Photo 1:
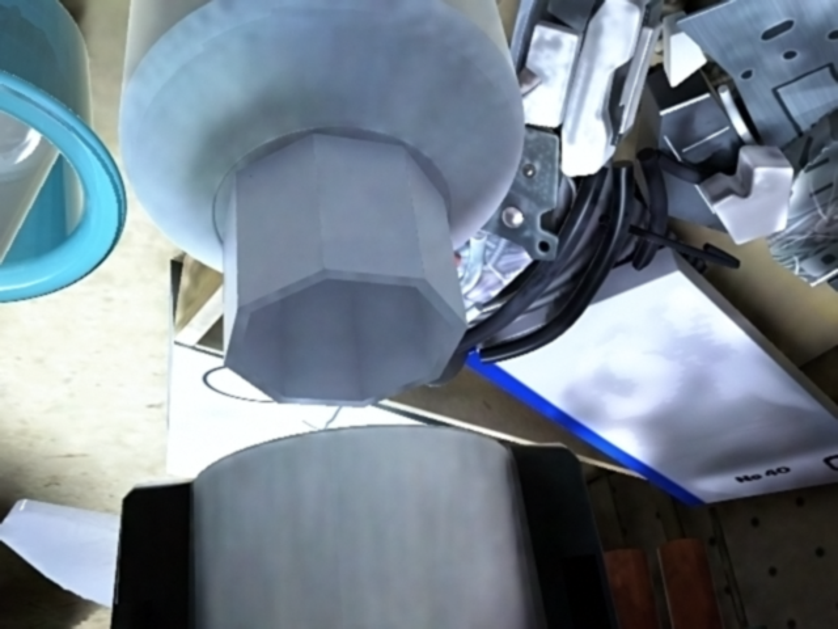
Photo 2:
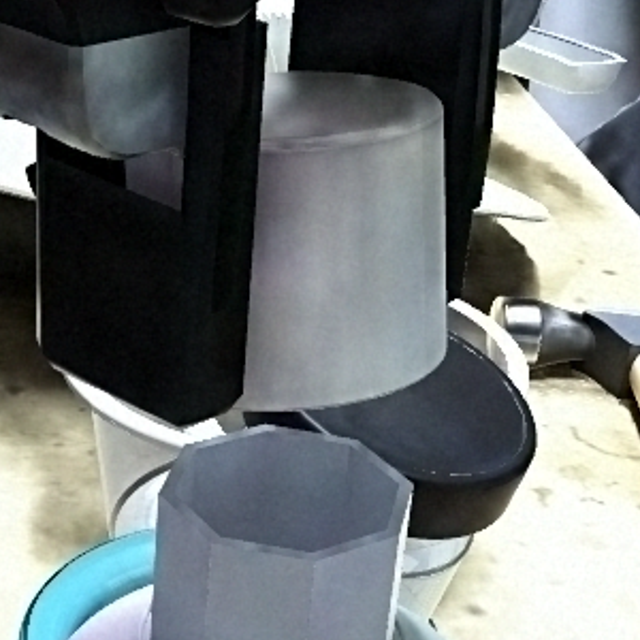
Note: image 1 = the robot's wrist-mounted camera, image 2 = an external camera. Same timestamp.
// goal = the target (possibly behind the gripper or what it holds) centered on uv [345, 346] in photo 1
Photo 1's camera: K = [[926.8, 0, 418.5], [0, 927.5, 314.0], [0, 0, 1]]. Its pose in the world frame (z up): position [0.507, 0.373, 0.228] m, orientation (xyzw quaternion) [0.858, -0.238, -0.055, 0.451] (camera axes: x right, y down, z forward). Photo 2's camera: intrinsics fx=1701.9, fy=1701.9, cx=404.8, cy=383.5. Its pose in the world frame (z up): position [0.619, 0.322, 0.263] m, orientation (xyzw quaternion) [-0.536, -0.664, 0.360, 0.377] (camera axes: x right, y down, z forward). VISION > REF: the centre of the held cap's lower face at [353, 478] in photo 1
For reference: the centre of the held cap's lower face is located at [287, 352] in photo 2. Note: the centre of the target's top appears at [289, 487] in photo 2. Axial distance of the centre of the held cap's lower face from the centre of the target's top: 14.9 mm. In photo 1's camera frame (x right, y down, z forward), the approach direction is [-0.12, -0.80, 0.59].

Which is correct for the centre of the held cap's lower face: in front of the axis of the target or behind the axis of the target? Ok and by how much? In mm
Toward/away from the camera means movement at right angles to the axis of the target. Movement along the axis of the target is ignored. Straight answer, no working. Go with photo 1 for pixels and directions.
2.2 mm behind
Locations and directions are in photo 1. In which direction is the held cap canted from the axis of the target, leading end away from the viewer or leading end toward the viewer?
toward
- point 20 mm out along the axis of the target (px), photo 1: [360, 515]
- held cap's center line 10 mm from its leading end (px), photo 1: [362, 578]
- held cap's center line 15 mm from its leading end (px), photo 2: [279, 209]
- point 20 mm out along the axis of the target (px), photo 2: [305, 315]
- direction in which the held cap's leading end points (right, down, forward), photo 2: [0.02, 0.93, 0.36]
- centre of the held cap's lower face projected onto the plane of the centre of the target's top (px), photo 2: [275, 478]
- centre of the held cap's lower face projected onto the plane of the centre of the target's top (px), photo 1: [342, 357]
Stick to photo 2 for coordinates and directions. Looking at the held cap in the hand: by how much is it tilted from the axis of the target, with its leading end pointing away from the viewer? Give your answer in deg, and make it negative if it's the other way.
-6
